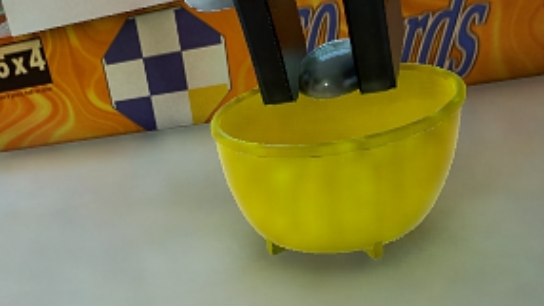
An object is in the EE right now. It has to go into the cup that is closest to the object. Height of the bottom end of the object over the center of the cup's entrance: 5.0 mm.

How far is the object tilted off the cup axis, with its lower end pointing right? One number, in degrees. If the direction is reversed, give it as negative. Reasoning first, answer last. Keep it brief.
Lower end at [337, 80]
10 mm back along its center line: [330, 45]
If it were straight, that would be at [335, 39]
The difference has a component of 5.6 px left
At about 4.66 px/mm, that's 5.6 / 4.66 = 1.2 mm
Its top leans asin(1.2 / 10) = 7° that way, so its lower end points right
Final answer: +7

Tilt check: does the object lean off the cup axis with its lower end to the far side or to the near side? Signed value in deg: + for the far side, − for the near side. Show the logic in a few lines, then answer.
If it were straight, the object would be seen about 73° from end-on
It's seen about 55° from end-on
Its top leans 73 - 55 = 18° to the near side, so its lower end points to the far side
Final answer: +18

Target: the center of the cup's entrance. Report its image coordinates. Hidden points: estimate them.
[328, 101]

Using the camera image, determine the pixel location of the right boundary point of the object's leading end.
[377, 70]

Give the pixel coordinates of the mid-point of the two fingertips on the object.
[334, 73]

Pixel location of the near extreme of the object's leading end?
[340, 102]

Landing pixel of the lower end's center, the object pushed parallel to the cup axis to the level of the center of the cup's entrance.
[339, 100]
